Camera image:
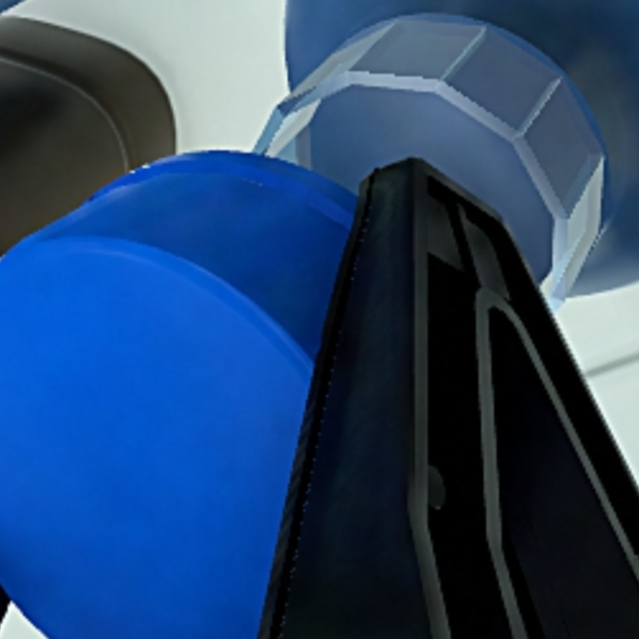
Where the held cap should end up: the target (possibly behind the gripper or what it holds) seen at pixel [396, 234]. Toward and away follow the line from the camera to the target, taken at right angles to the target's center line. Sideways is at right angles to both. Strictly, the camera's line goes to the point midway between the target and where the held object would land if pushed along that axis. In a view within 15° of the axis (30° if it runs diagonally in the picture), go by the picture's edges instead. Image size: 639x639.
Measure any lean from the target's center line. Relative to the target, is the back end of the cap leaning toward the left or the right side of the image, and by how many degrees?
Toward the left side, 7 degrees

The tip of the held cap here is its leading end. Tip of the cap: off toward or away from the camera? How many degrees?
Away, 6°

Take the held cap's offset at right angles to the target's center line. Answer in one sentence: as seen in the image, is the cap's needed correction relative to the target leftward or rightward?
Its needed correction is rightward.

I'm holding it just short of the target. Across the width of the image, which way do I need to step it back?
To the right.

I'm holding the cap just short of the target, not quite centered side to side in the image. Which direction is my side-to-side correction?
Rightward.

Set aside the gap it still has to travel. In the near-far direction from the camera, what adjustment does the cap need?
Move it nearer the camera.

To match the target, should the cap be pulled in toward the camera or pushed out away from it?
Pulled in
